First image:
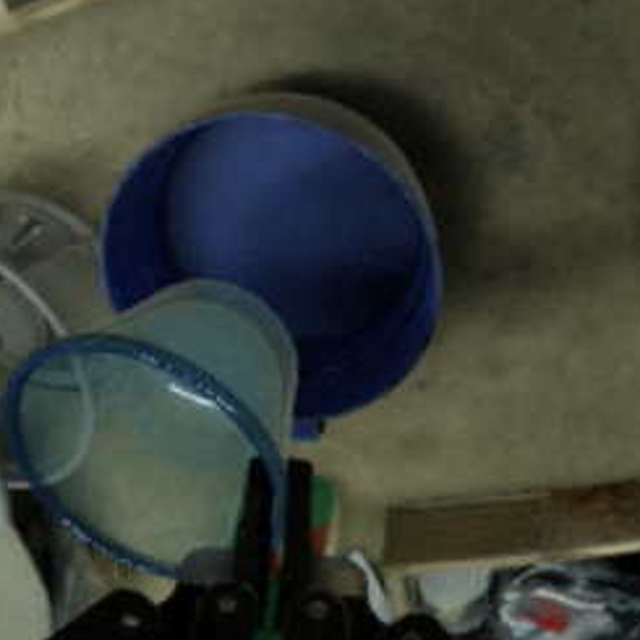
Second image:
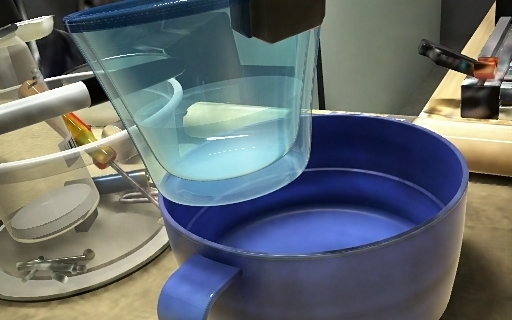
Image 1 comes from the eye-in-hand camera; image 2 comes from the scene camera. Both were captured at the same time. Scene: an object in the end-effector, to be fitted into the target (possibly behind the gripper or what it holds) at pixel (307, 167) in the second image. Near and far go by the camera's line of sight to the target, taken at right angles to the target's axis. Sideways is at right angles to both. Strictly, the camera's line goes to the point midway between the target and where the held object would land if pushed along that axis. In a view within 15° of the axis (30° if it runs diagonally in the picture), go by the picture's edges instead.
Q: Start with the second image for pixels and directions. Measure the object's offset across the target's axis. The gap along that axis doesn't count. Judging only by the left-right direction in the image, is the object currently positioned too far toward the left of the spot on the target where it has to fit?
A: Yes
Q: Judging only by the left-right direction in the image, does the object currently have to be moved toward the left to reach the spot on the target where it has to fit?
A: No
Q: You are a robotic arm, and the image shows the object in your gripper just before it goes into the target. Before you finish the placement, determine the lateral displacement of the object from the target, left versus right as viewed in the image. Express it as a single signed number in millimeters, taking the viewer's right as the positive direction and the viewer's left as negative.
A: -26 mm
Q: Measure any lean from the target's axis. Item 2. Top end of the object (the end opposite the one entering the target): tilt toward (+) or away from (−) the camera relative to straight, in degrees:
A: -5°
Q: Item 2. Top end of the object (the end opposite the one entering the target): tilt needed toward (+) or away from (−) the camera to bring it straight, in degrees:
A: 5°
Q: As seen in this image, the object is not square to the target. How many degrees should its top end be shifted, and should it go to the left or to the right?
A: 3 degrees, to the right
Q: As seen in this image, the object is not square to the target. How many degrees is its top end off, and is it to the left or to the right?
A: 3 degrees, to the left
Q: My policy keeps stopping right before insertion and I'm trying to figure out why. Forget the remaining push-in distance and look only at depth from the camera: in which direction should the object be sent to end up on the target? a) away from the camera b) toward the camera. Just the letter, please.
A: a
